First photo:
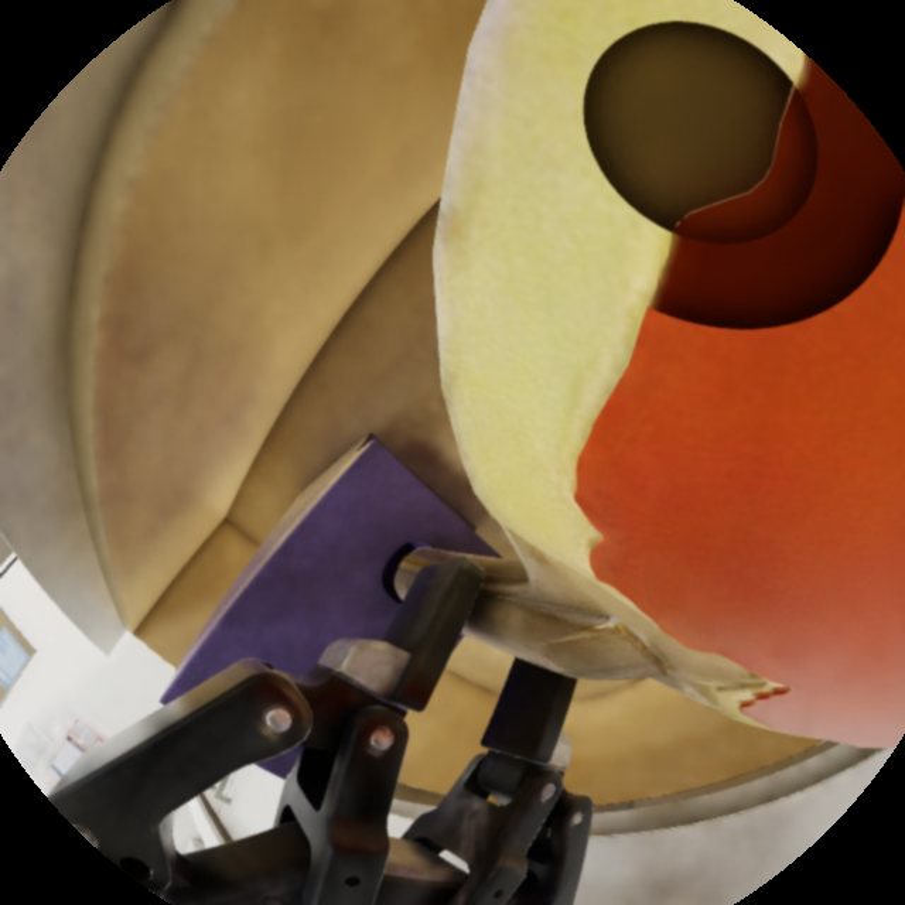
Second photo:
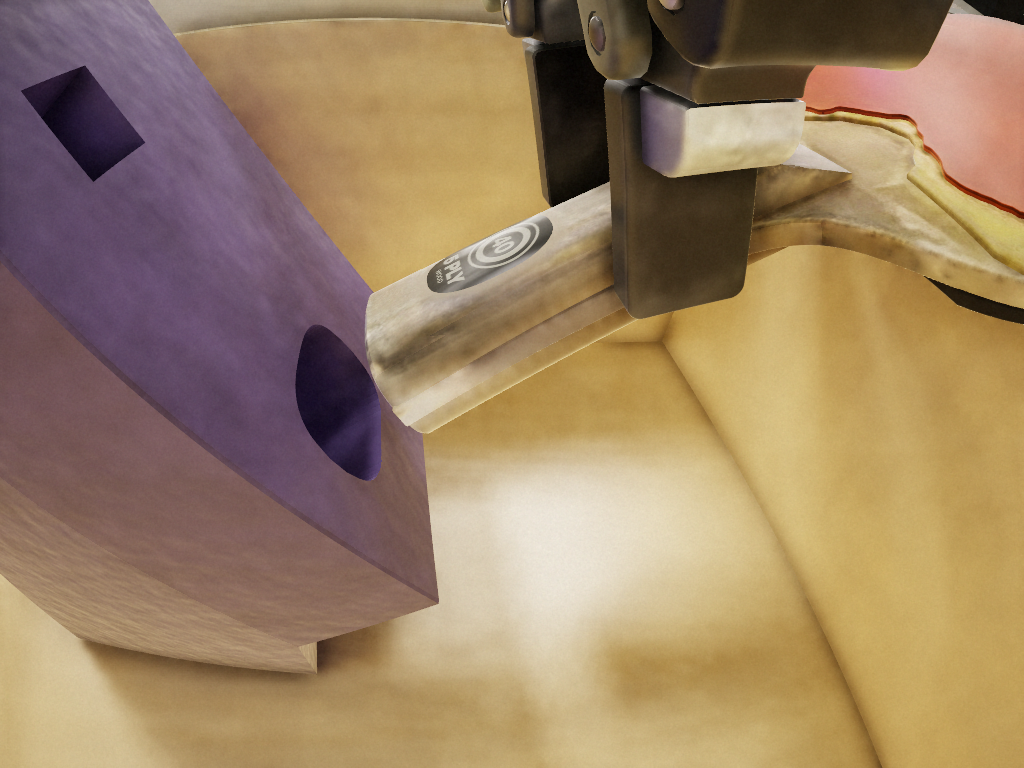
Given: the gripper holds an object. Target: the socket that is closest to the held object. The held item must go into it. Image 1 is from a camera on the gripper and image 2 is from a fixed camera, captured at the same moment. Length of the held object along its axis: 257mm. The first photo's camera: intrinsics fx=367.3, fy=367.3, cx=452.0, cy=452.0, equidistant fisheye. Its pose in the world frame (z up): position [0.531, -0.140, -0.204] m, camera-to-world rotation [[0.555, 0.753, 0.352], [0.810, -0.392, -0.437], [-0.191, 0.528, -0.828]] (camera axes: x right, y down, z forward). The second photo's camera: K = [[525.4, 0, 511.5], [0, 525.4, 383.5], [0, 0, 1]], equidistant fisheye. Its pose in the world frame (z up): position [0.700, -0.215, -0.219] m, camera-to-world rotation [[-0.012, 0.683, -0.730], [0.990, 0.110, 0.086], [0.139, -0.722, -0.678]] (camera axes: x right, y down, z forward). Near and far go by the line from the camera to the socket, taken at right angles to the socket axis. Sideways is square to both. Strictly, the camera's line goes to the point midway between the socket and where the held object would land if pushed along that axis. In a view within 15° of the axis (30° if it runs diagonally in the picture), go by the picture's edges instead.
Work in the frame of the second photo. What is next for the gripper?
Shift the object 1.3 mm toward the bottom of the picture. Then push it straight in.
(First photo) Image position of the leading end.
[431, 585]
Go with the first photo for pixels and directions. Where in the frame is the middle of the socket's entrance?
[422, 581]
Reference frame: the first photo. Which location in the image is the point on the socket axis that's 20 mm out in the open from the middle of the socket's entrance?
[441, 589]
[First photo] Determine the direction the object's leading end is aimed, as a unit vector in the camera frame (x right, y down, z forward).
[-0.46, 0.18, 0.87]
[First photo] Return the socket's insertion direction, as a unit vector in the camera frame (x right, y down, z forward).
[-0.45, 0.16, 0.88]
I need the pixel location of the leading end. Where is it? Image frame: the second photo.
[393, 364]
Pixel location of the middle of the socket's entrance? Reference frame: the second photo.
[342, 398]
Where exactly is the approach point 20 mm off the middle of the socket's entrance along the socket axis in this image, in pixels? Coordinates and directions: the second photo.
[419, 357]
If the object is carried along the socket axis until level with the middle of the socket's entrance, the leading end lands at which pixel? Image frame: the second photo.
[341, 392]
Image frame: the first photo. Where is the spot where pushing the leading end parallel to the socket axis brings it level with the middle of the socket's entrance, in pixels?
[419, 580]
